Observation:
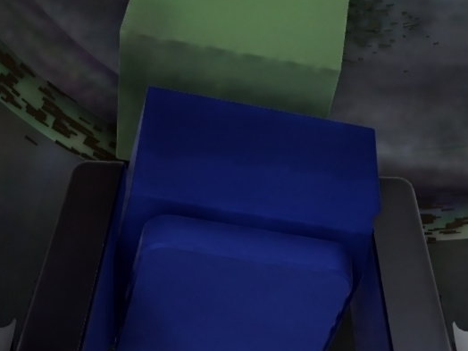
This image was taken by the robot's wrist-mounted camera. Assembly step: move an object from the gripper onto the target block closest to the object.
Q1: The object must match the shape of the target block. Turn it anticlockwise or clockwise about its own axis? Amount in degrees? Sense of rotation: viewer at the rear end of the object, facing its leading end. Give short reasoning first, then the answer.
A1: Across its leading end, its midline runs from x=129, y=163 to x=343, y=201
Matched to the target block, that would run from x=127, y=171 to x=346, y=193
So it's rolled about 6° clockwise
Answer: anticlockwise, 6°
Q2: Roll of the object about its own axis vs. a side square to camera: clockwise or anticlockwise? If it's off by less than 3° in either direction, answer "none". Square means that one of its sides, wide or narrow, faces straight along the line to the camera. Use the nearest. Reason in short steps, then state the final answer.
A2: Across its leading end, its midline runs from x=129, y=163 to x=343, y=201
Square to the camera, that would run from x=127, y=176 to x=347, y=188
So it's rolled about 10° clockwise
Answer: clockwise
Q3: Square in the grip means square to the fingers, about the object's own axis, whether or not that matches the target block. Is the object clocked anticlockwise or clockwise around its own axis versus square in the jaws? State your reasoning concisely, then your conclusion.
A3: Across its leading end, its midline runs from x=129, y=163 to x=343, y=201
Square in the fingers, that would run from x=127, y=176 to x=347, y=189
So it's rolled about 10° clockwise
Answer: clockwise
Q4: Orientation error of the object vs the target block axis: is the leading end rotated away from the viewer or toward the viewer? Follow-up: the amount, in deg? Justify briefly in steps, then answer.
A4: If it were straight, the object would be seen about 56° from end-on
It's seen about 48° from end-on
Its rear end leans 56 - 48 = 8° toward the viewer, so its leading end points away from the viewer
Answer: away, 8°
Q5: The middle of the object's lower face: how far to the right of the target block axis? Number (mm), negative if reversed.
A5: 4.4
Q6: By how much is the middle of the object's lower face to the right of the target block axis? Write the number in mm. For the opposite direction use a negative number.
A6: 4.4
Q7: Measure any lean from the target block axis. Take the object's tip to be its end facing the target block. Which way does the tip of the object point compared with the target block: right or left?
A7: Left
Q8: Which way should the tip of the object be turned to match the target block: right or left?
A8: Right
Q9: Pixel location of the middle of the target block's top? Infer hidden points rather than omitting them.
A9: x=220, y=118
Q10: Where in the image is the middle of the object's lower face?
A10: x=238, y=182
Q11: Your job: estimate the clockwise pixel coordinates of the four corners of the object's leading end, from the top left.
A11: x=148, y=83, x=375, y=127, x=315, y=266, x=112, y=233
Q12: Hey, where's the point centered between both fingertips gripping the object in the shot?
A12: x=240, y=225
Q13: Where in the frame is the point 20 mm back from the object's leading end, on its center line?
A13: x=230, y=299
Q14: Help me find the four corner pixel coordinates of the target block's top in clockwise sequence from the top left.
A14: x=118, y=28, x=342, y=69, x=308, y=195, x=113, y=161
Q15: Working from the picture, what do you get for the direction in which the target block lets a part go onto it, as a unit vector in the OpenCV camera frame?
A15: [0.09, -0.71, 0.70]
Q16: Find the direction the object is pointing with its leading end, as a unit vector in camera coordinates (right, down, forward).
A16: [-0.02, -0.63, 0.78]
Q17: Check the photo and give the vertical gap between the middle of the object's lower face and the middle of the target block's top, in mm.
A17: 11.0 mm
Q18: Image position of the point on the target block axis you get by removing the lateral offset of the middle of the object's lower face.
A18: x=208, y=178
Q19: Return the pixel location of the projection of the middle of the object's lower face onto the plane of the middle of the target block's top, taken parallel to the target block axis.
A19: x=249, y=122
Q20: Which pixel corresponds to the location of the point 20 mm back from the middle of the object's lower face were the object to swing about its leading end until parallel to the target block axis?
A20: x=215, y=308
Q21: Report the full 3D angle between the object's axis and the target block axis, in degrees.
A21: 9°
